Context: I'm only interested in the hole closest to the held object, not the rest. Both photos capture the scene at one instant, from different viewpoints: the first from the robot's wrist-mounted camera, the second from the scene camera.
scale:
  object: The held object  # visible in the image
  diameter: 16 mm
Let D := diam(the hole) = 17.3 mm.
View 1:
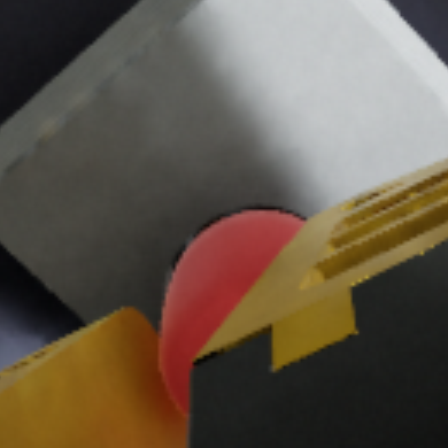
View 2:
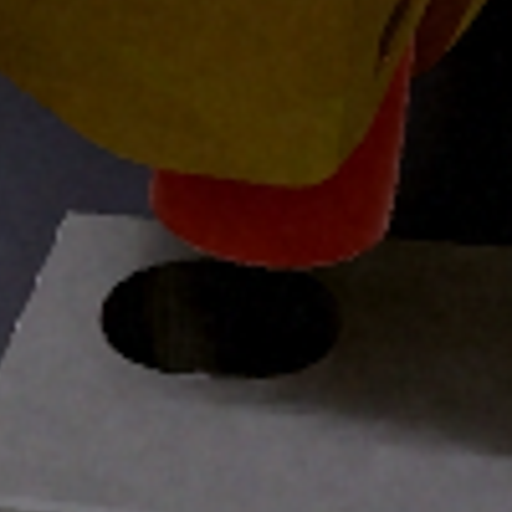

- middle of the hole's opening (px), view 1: [259, 293]
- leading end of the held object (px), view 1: [263, 296]
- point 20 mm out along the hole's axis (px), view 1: [260, 398]
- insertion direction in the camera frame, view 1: [-0.06, -0.29, 0.96]
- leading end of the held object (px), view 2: [267, 211]
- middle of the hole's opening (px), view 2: [220, 316]
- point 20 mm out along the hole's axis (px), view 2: [237, 45]
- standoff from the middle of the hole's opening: 10.1 mm
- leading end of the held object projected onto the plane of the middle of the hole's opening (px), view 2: [257, 343]
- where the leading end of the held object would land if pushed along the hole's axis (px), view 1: [262, 249]

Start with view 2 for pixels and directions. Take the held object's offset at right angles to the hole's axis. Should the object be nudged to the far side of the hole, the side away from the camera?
Yes

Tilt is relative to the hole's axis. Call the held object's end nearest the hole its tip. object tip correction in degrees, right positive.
4
